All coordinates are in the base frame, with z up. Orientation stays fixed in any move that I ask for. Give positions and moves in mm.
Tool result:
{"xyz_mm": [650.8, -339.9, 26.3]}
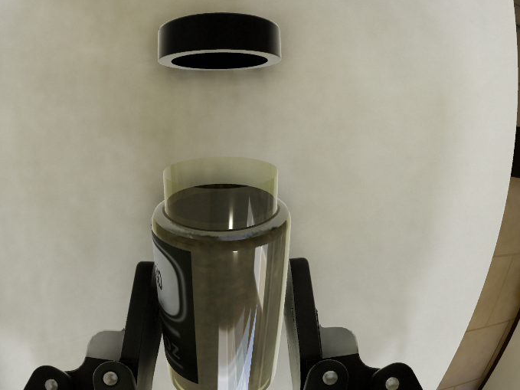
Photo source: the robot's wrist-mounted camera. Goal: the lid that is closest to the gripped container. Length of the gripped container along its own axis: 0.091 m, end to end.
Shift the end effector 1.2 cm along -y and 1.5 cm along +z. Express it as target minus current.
[0.0, -12.0, 15.0]
